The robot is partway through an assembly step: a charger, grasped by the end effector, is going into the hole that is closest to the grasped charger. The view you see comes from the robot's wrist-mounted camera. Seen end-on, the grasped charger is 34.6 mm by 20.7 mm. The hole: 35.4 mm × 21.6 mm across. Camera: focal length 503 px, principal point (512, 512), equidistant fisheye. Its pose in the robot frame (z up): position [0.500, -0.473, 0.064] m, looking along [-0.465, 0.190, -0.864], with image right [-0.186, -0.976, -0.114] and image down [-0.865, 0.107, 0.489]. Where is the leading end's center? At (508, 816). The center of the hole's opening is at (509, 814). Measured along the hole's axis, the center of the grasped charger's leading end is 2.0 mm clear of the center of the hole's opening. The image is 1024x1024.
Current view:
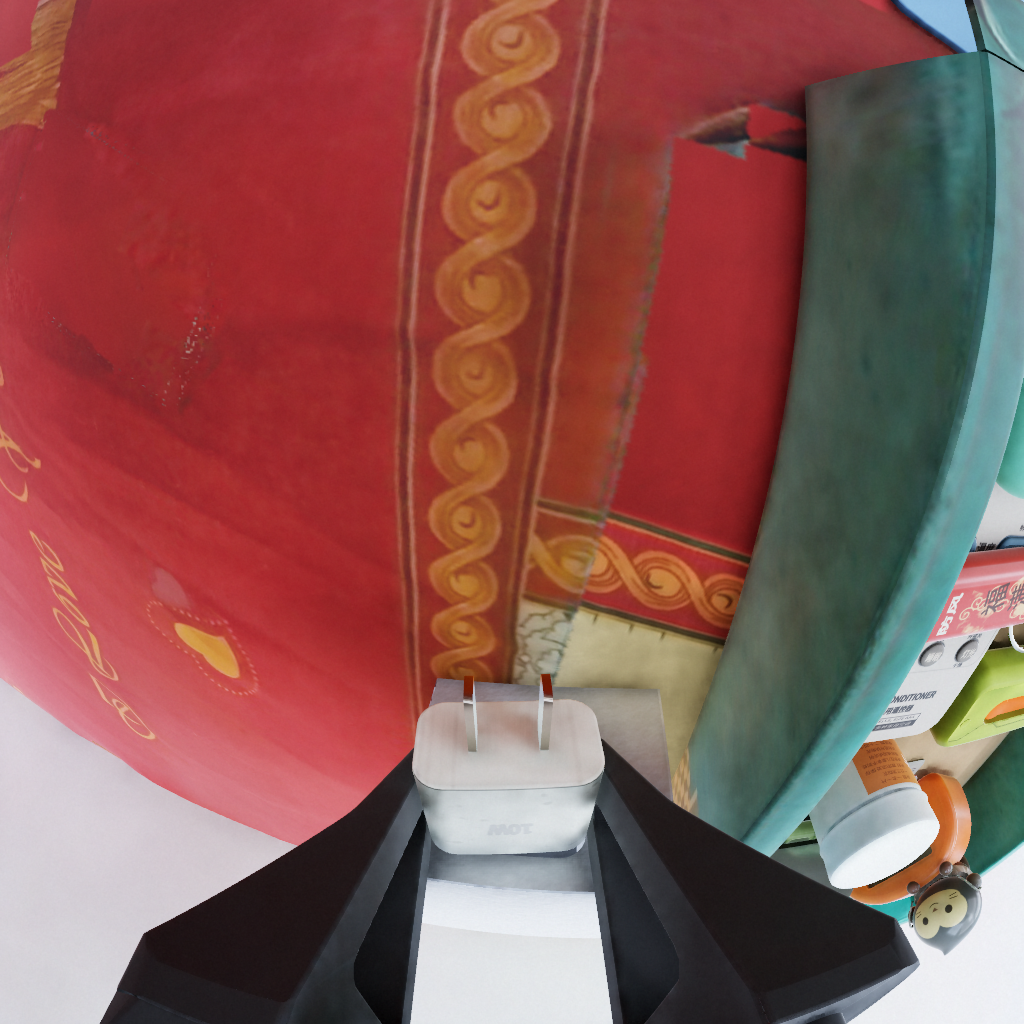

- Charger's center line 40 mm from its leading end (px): (507, 709)
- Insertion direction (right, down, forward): [0.02, 0.87, 0.49]
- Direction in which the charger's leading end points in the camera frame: [0.00, 0.88, 0.47]
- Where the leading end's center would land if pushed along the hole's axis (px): (508, 819)
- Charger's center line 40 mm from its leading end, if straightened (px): (502, 713)
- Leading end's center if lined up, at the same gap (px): (509, 810)
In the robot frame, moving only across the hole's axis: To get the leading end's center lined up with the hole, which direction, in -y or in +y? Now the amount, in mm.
0.0 mm
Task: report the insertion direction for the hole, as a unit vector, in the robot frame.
[-0.99, 0.17, 0.00]
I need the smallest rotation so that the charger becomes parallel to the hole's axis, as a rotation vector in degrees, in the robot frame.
[0, -2, 1]
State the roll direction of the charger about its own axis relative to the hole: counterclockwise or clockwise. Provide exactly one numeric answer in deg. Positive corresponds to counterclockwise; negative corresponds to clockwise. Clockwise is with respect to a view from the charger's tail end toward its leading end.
8
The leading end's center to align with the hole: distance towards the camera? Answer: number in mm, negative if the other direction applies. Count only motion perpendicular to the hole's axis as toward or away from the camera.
-1.5
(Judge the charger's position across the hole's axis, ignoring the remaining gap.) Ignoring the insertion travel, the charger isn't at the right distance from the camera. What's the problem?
It's too close to the camera.
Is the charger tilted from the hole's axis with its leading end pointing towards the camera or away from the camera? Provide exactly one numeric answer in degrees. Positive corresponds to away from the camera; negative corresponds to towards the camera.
-1
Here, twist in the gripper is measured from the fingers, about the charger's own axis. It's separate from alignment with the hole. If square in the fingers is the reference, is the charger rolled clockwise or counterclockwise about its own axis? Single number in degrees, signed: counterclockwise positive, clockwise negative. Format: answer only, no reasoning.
1
